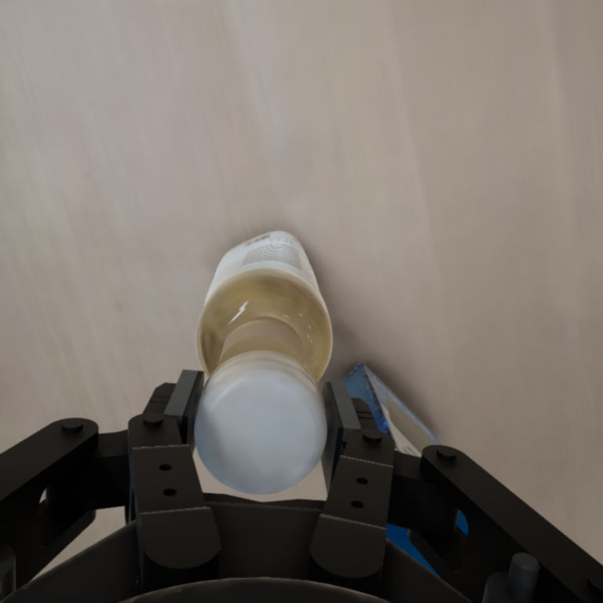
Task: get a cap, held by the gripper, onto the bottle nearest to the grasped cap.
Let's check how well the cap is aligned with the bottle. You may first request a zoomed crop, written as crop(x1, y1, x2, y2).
crop(160, 260, 410, 510)
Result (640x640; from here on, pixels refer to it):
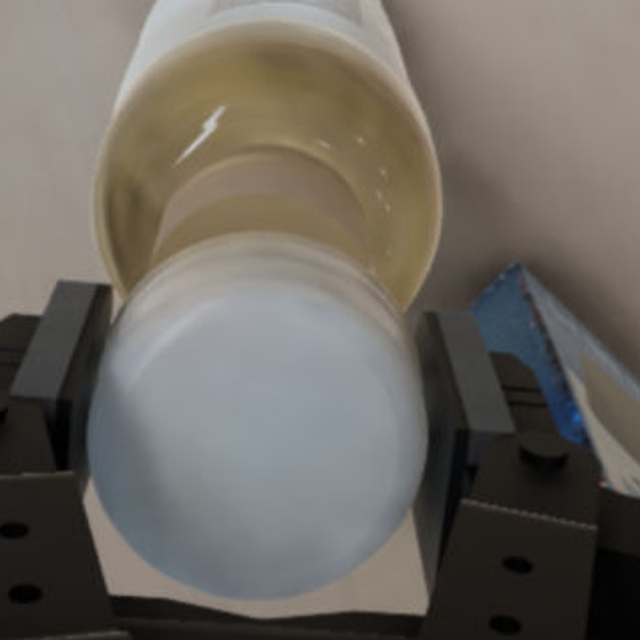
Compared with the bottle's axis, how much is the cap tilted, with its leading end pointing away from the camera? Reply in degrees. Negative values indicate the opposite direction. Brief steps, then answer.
If it were straight, the cap would be seen about 26° from end-on
It's seen about 21° from end-on
Its rear end leans 26 - 21 = 5° closer to the camera, so its leading end points farther from the camera
Answer: 5
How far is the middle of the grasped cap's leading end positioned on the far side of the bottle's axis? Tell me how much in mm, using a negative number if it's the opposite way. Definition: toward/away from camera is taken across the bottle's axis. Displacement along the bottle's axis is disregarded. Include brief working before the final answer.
Leading end at [260, 385], bottle at [260, 303]
Gap along the axis ≈ 34.7 mm
Pushed straight on, it lands at [267, 284]
Its miss has a component of 19.8 px closer to the camera
Scale that way ≈ 6.17 px/mm
Offset = 19.8 / 6.17 = 3.2 mm
Answer: -3.2
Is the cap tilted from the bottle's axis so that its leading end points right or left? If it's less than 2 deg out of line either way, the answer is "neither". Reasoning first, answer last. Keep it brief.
Leading end at [260, 385]
20 mm back along its center line: [258, 447]
If it were straight, that would be at [255, 462]
The difference has a component of 1.5 px right
At about 8.71 px/mm, that's 1.5 / 8.71 = 0.2 mm
Its rear end leans asin(0.2 / 20) = 1° that way, so its leading end points left
Answer: neither
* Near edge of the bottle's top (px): [267, 192]
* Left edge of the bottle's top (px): [142, 296]
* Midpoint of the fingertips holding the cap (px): [259, 383]
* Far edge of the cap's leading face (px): [250, 535]
